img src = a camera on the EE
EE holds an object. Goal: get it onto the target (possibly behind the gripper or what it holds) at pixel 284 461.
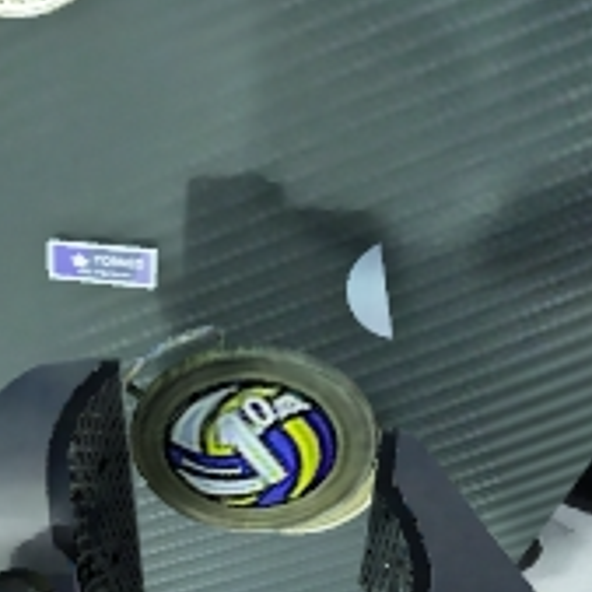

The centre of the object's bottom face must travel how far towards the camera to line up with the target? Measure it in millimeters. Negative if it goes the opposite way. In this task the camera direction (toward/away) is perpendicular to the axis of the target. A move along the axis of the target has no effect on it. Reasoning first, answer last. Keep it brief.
Leading end at (245, 434), target at (284, 461)
Gap along the axis ≈ 30.4 mm
Pushed straight on, it lands at (253, 336)
Its miss has a component of 123.6 px towards the camera
Scale that way ≈ 4.19 px/mm
Offset = 123.6 / 4.19 = 29.5 mm
Answer: -29.5
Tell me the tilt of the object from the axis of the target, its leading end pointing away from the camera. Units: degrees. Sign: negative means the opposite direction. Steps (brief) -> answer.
If it were straight, the object would be seen about 37° from end-on
It's seen about 42° from end-on
Its tail end leans 42 - 37 = 5° away from the camera, so its leading end points towards the camera
Answer: -5
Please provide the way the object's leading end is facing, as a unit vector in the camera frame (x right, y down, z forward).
[0.03, -0.50, 0.86]
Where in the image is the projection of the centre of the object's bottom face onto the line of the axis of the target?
(283, 566)
